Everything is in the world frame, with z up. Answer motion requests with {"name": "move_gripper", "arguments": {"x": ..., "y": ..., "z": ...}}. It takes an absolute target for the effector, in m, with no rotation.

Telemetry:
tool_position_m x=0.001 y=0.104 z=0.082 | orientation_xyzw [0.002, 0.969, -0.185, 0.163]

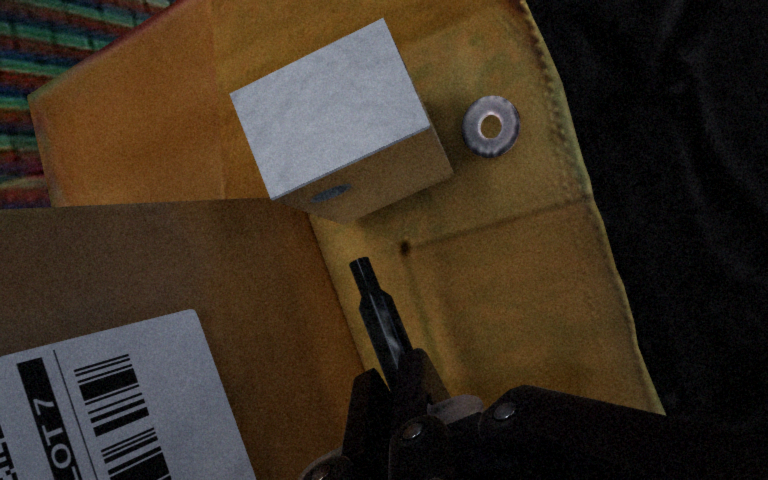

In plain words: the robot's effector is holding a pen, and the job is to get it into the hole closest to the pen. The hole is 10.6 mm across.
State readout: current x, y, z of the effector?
x=0.001 y=0.104 z=0.082
